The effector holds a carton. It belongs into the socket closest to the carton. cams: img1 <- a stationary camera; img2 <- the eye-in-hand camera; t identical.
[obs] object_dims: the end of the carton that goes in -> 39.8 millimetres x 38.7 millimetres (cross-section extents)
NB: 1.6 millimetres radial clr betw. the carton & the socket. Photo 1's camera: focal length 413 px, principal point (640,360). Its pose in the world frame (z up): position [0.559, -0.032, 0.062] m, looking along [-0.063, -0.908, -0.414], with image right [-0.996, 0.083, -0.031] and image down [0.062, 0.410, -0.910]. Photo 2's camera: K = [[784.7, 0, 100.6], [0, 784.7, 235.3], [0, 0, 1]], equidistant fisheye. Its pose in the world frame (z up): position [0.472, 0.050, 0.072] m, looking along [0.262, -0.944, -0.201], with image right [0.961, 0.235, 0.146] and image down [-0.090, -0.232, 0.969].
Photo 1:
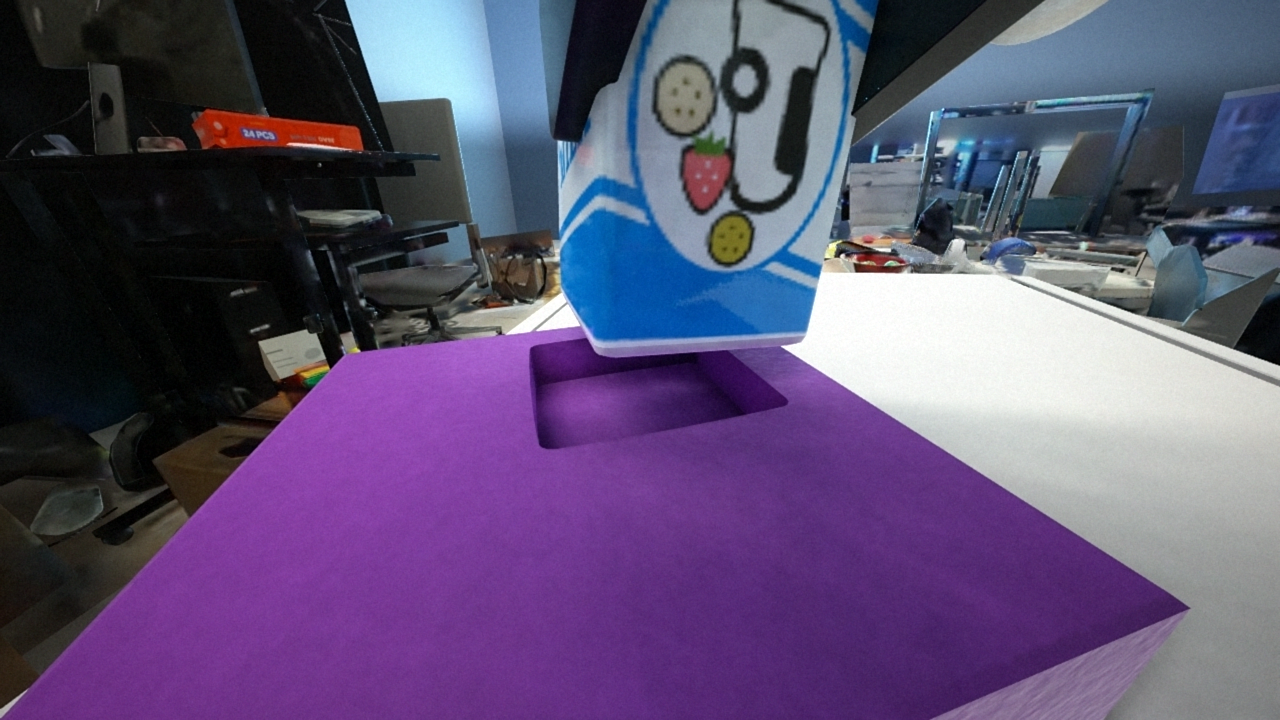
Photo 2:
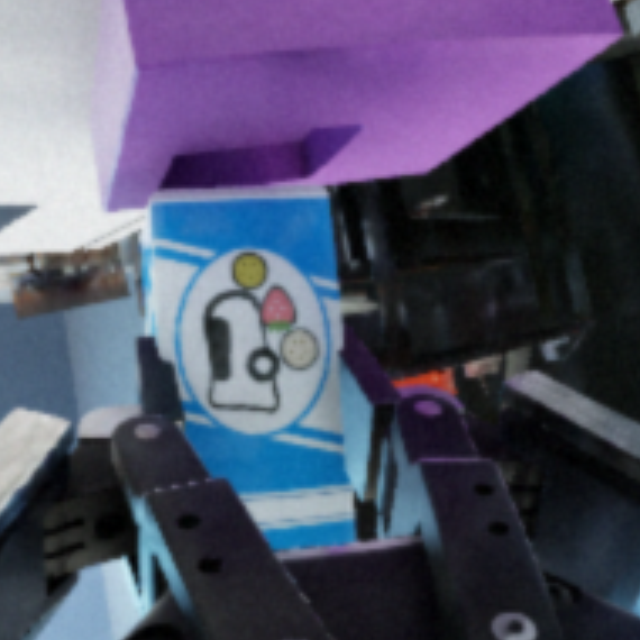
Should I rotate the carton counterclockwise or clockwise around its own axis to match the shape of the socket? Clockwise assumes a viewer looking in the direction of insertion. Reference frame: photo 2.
Clockwise

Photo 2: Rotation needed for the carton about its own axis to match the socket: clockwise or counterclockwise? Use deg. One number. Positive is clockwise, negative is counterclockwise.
2

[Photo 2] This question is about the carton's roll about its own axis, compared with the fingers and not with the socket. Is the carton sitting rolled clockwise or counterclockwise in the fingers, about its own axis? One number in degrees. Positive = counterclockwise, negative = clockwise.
-1

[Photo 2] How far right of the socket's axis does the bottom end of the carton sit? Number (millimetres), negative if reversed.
-8.3

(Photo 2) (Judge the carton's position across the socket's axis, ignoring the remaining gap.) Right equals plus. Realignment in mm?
8.3 mm

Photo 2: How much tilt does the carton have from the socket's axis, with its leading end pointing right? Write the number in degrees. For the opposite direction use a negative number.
5

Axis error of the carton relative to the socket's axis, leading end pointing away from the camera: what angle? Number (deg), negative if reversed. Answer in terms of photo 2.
1

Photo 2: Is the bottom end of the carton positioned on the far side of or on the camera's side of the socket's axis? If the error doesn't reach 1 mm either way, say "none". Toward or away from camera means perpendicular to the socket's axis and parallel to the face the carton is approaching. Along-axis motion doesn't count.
Far side
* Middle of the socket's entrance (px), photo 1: (638,370)
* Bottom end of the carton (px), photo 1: (668,319)
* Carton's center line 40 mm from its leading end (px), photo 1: (688,86)
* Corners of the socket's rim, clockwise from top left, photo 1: (527,345), (695,323), (796,406), (535,454)
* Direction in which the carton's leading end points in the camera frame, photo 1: [-0.06, 0.92, 0.39]
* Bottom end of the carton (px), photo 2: (226,207)
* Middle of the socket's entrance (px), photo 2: (254,163)
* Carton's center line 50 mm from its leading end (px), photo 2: (242,426)
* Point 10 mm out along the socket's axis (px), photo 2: (262,205)
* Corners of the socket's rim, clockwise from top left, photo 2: (179,143), (370,122), (310,178), (154,198)
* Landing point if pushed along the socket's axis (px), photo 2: (219,171)
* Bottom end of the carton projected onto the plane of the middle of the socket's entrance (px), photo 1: (668,357)

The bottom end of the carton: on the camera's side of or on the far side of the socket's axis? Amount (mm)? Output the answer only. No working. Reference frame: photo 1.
Far side, 5.8 mm

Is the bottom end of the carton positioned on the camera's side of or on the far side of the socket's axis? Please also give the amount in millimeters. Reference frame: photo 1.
Far side, 5.8 mm
